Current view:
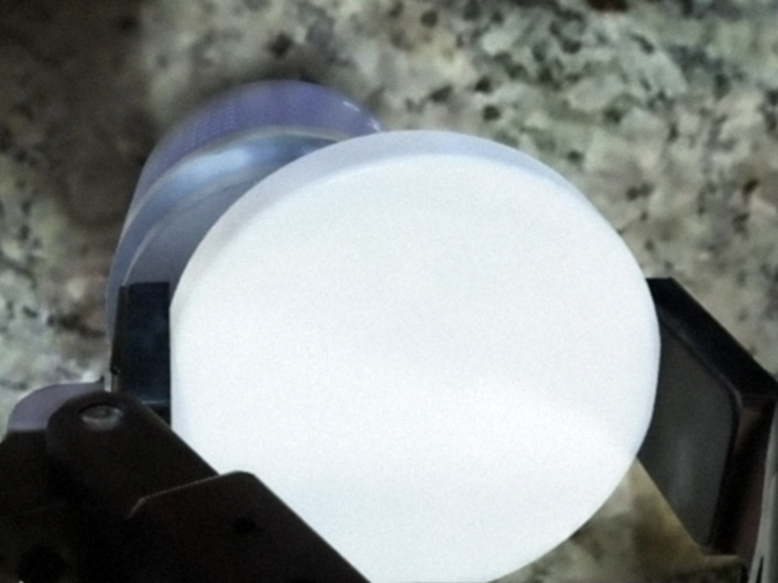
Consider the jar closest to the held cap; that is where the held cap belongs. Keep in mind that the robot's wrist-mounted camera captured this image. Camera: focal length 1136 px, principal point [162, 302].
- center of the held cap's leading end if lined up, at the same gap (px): [297, 416]
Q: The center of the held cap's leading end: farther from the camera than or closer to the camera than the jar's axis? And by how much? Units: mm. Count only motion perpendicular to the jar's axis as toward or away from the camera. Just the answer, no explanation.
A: 5.1 mm closer
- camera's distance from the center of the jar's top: 18.8 cm
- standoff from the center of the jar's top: 25.6 mm
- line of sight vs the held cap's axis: 27°
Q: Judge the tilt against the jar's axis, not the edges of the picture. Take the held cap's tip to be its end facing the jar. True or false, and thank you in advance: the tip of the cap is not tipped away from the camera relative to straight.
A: True
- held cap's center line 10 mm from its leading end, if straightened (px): [407, 389]
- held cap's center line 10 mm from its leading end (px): [409, 392]
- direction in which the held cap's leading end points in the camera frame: [0.02, -0.38, 0.93]
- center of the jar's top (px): [288, 348]
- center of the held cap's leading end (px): [396, 359]
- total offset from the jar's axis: 16.2 mm
